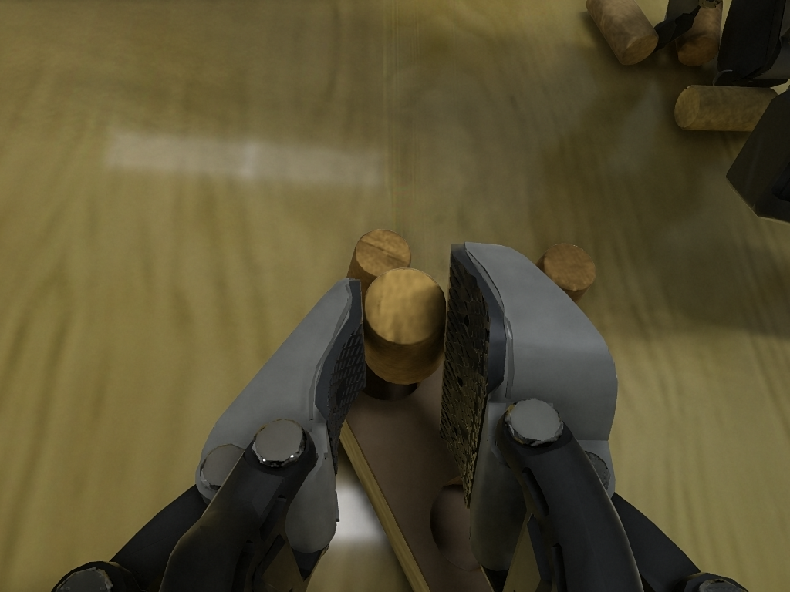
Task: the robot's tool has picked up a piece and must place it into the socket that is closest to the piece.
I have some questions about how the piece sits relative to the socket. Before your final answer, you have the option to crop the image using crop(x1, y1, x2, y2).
crop(300, 230, 500, 430)
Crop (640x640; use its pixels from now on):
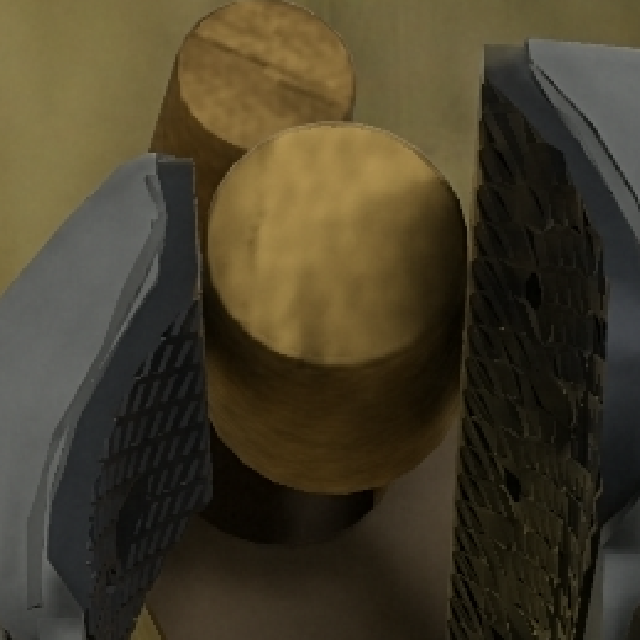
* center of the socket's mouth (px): (278, 417)
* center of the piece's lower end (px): (332, 361)
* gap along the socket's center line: 15 mm
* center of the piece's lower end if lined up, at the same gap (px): (299, 357)
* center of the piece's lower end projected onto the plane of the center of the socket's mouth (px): (308, 421)

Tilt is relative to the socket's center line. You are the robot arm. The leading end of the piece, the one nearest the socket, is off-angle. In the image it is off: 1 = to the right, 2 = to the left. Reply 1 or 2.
1

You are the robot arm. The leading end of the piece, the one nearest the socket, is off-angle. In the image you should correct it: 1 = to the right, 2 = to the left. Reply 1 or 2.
2

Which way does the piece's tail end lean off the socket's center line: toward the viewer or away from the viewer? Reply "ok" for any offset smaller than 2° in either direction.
toward

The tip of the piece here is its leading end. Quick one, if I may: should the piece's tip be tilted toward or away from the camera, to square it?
Toward

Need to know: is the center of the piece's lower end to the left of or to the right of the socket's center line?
right
